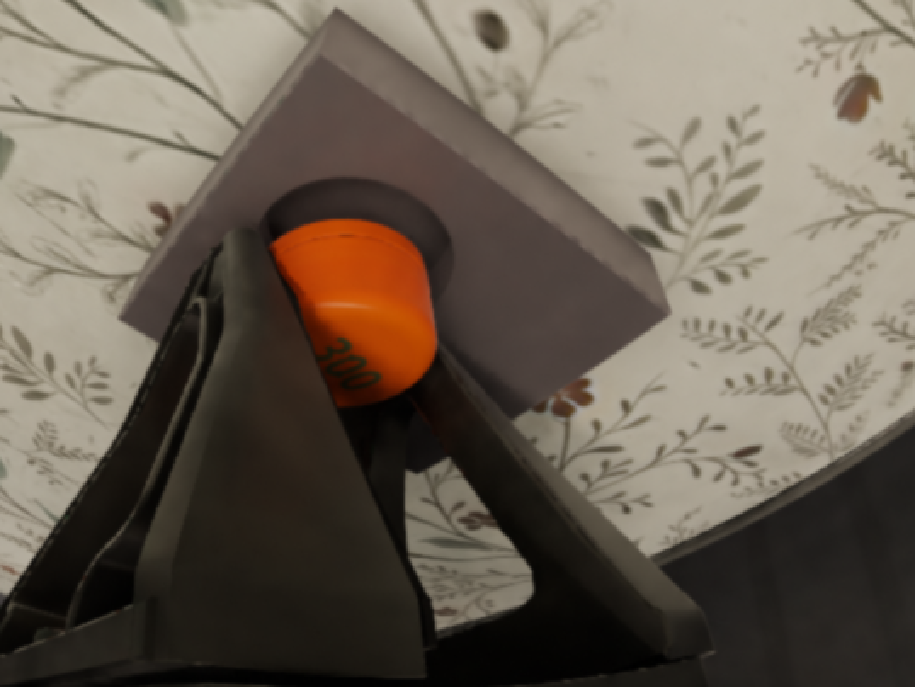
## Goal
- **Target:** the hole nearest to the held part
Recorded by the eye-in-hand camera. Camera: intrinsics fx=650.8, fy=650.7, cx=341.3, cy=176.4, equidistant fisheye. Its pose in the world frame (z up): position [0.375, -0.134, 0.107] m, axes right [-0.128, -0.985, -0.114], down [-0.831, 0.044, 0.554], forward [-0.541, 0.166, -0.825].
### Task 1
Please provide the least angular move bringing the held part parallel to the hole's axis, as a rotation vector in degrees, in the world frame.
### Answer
[-9, 6, 0]
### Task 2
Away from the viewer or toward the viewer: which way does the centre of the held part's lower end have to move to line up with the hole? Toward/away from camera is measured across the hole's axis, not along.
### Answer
Toward
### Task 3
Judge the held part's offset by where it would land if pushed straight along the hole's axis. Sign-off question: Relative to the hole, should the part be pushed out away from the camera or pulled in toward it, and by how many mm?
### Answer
In toward the camera, 1.0 mm
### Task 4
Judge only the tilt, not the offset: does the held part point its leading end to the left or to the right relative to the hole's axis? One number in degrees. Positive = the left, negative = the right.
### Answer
10
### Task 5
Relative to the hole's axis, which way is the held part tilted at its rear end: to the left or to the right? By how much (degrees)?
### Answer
10° right
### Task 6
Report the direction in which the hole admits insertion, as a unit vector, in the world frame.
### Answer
[0.00, 0.00, -1.00]
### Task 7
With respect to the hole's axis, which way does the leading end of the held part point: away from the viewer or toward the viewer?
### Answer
Toward
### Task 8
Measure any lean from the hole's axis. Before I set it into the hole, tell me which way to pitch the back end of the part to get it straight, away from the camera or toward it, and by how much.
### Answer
Toward the camera by 3°
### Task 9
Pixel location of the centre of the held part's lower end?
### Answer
(340, 281)
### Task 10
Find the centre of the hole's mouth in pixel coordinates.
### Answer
(353, 260)
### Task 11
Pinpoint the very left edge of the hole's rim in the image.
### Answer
(254, 244)
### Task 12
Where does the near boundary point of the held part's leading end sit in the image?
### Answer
(350, 217)
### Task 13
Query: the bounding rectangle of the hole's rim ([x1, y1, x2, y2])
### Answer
[254, 176, 454, 329]
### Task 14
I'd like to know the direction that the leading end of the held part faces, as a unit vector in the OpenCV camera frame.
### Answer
[-0.05, -0.62, 0.78]
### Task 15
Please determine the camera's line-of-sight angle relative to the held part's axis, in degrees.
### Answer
48
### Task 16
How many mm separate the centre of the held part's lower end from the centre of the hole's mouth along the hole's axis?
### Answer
5.0 mm
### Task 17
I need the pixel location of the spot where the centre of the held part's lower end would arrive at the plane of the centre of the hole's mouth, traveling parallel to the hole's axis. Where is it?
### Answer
(343, 263)
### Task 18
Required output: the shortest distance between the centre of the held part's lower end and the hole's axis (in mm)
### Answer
2.0
